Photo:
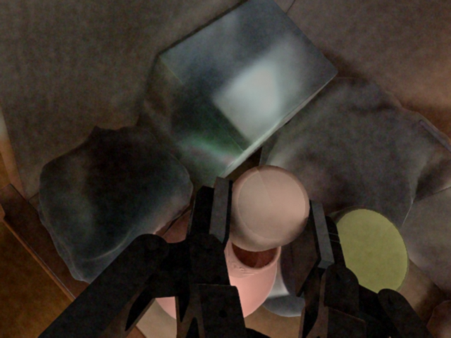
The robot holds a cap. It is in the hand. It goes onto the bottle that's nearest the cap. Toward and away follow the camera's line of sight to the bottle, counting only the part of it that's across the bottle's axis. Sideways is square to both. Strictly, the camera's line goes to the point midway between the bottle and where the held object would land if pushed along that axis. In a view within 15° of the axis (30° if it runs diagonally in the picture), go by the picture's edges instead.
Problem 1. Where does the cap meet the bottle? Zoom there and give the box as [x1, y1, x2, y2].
[140, 140, 320, 320]
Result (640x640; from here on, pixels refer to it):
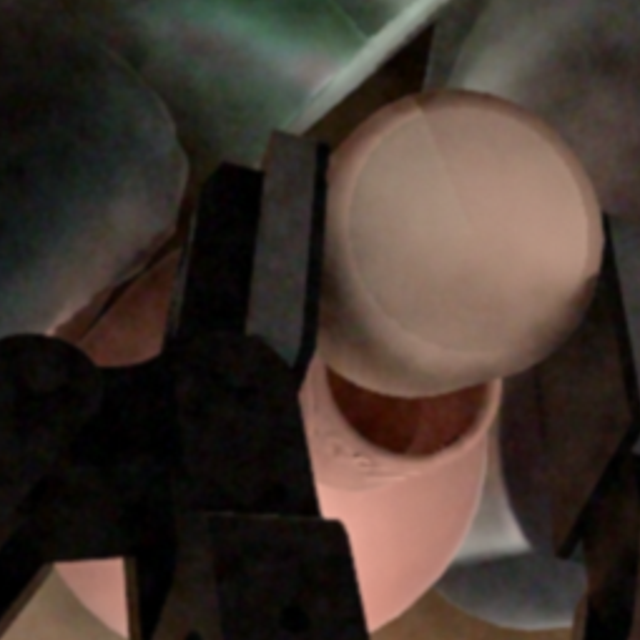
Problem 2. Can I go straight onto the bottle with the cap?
No. Swing the cap's rear end 10 degrees away from the viewer, pivoting on its leading end. Shift the cap 11.7 mm toward the bottom of the picture and 6.5 mm away from the viewer. Then push it straight on.
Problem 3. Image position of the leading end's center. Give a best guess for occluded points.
(409, 264)
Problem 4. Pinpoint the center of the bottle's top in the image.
(408, 365)
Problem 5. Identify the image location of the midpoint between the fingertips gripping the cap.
(435, 264)
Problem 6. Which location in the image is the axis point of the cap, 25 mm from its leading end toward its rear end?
(463, 231)
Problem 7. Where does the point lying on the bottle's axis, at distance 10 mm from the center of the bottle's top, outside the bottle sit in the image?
(435, 351)
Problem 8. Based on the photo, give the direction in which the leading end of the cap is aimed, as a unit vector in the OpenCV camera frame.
[-0.18, 0.24, 0.95]
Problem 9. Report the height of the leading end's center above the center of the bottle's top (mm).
29.8 mm
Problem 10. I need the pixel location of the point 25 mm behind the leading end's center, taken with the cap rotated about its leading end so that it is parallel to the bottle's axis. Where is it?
(490, 209)
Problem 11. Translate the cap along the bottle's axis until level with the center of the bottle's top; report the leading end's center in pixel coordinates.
(332, 315)
